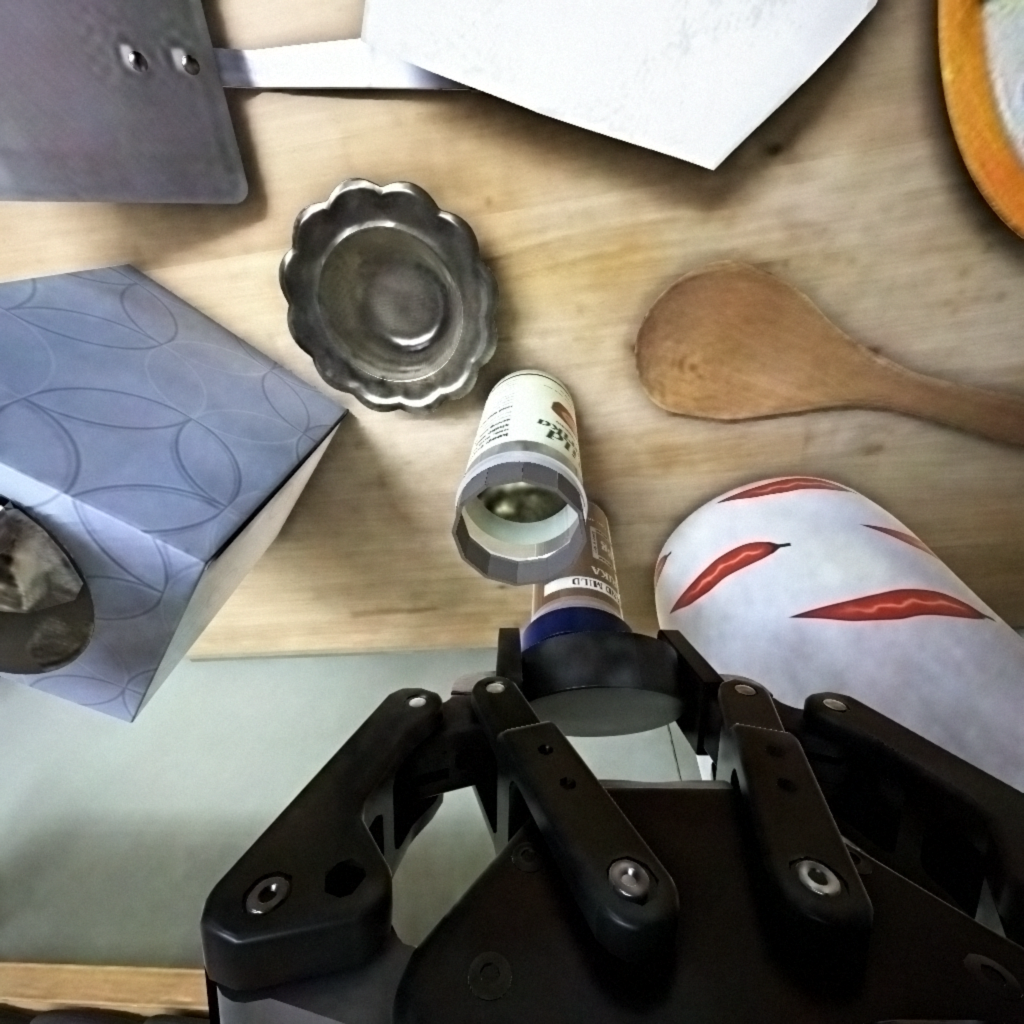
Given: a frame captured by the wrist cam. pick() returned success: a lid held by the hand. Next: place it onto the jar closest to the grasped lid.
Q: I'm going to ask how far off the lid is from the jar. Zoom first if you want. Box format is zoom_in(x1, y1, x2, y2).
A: zoom_in(350, 390, 800, 840)
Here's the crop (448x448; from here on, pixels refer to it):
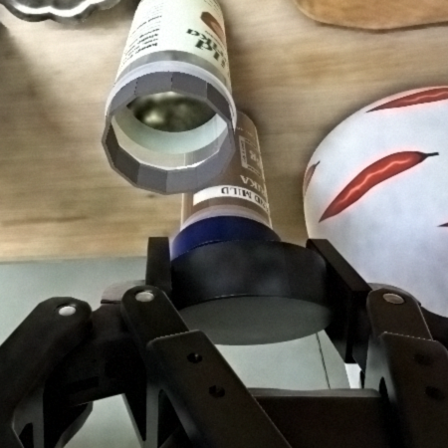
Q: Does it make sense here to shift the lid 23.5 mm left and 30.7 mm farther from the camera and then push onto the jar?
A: Not yet. That move goes the wrong way. Tilt the lid's rear end 2.2° left and 16.7° closer to the camera, pivoting on its leading end. Shift the lid 23.5 mm left and 30.7 mm closer to the camera. Then guide it straight on.
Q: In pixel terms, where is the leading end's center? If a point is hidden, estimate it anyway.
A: (242, 273)
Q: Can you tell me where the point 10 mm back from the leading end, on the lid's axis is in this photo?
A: (246, 305)
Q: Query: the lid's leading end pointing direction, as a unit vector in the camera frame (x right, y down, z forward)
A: [0.00, -0.78, 0.63]
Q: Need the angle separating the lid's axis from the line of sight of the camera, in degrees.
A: 69.2
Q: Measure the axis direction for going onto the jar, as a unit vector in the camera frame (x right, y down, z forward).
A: [0.06, -0.56, 0.82]
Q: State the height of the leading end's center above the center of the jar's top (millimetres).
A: 27.8
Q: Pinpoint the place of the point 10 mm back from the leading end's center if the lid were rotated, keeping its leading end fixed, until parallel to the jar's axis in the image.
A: (245, 301)
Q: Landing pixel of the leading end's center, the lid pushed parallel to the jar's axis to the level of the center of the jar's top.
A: (236, 211)
